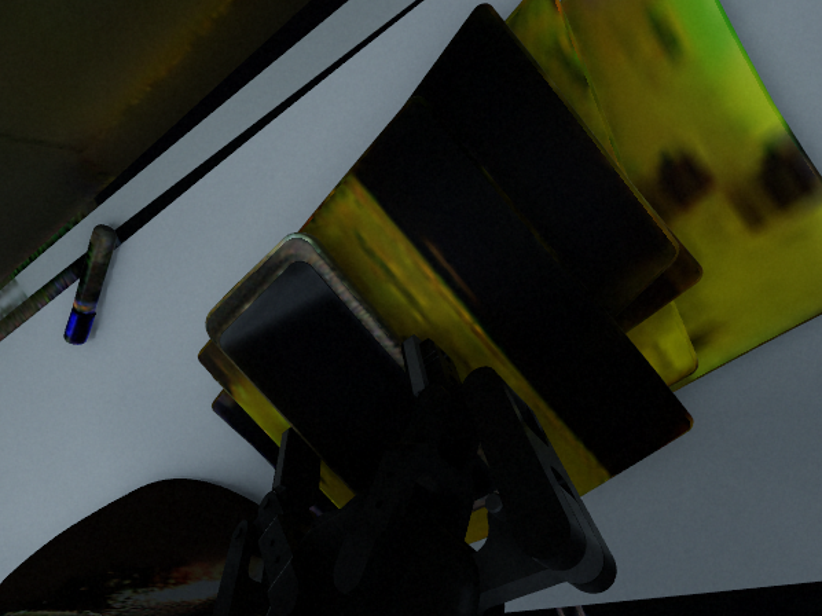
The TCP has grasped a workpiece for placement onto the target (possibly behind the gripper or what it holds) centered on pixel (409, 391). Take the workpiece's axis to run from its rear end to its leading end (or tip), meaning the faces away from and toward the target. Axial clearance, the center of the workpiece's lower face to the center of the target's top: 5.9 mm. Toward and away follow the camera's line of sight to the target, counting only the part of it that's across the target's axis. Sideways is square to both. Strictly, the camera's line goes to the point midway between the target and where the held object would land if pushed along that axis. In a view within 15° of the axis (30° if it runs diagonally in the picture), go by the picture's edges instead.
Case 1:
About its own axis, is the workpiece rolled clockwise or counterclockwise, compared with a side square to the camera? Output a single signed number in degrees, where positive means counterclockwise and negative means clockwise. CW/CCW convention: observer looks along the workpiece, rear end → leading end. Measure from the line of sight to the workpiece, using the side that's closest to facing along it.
-24
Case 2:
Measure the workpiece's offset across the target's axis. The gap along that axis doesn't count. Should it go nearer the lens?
Yes
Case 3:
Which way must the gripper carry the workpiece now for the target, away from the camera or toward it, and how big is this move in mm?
Toward the camera, 12.7 mm.
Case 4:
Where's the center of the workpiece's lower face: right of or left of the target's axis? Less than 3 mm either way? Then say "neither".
Left
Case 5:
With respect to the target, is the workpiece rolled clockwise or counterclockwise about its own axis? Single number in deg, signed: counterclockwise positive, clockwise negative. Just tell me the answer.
-3
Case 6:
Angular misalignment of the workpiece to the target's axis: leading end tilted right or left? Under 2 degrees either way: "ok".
Left
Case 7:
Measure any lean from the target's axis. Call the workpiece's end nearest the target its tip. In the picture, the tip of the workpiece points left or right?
left
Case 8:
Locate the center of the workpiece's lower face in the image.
x=359, y=397
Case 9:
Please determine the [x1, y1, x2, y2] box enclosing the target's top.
[191, 86, 712, 580]
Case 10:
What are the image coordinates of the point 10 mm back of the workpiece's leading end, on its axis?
x=354, y=406
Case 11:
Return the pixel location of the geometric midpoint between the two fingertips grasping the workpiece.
x=356, y=394
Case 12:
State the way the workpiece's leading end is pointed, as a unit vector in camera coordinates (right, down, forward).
[0.23, -0.36, 0.90]
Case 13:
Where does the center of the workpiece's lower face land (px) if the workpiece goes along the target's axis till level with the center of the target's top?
x=362, y=392
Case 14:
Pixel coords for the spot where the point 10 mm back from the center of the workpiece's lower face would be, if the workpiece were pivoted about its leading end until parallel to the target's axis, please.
x=353, y=405
